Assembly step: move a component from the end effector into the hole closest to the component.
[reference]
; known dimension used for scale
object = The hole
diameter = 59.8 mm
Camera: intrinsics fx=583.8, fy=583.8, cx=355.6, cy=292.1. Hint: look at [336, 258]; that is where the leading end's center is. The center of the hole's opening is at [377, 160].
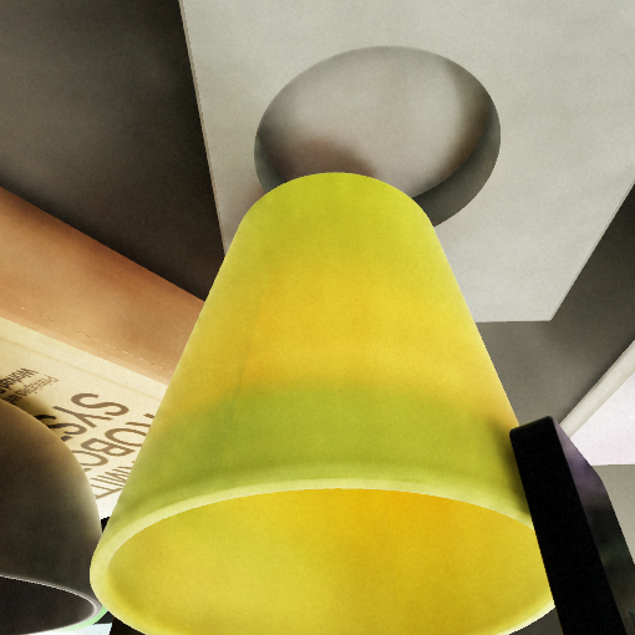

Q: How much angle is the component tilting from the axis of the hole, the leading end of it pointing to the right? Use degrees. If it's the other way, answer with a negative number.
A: 2
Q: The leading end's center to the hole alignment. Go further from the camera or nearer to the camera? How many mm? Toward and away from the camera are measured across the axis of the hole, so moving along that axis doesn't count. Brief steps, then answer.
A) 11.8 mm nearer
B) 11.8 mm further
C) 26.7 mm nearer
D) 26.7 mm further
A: Leading end at [336, 258], hole at [377, 160]
Gap along the axis ≈ 7.0 mm
Pushed straight in, it lands at [335, 238]
Its miss has a component of 72.8 px further from the camera
Scale that way ≈ 2.73 px/mm
Offset = 72.8 / 2.73 = 26.7 mm
Answer: C
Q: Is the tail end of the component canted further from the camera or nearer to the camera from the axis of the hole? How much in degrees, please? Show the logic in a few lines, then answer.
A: Leading end at [336, 258]
50 mm back along its center line: [336, 413]
If it were straight, that would be at [347, 433]
The difference has a component of 17.3 px nearer to the camera
At about 1.89 px/mm, that's 17.3 / 1.89 = 9.2 mm
Its tail end leans asin(9.2 / 50) = 11° that way, so its leading end points further from the camera
Answer: nearer, 11°
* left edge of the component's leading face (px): [235, 265]
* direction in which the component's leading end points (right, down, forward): [-0.02, -0.69, 0.72]
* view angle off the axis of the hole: 42°
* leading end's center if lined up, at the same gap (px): [380, 181]
